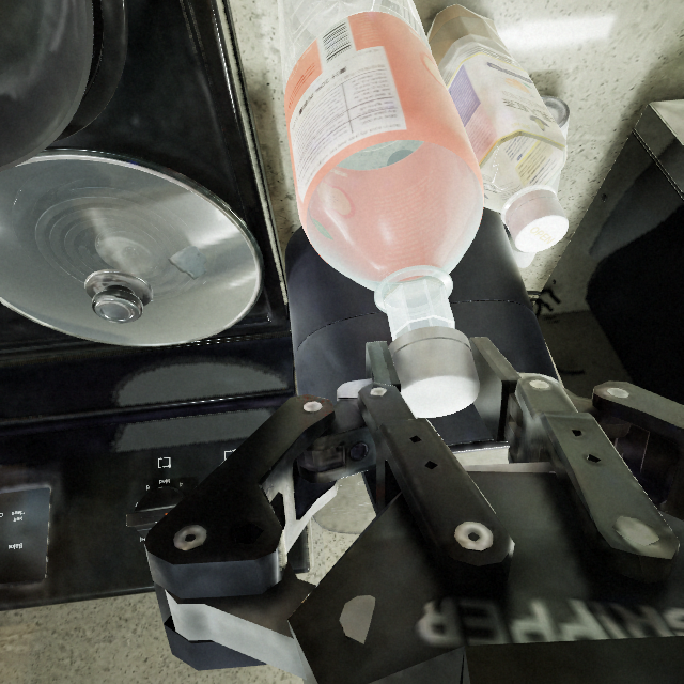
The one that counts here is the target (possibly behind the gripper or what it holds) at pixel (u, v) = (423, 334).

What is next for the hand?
Swing the grasped cap's back end 6° to the far side, pivoting on its leading end. Move the grasped cap 3 mm to the far side. Then push it straight on.
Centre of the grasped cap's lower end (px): [426, 351]
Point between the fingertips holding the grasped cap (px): [425, 363]
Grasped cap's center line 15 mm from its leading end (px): [434, 385]
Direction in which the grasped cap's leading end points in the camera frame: [-0.06, -0.80, 0.60]
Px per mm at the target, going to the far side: 1.3

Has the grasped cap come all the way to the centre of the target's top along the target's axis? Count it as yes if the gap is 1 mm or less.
No
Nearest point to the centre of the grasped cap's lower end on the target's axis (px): [428, 354]
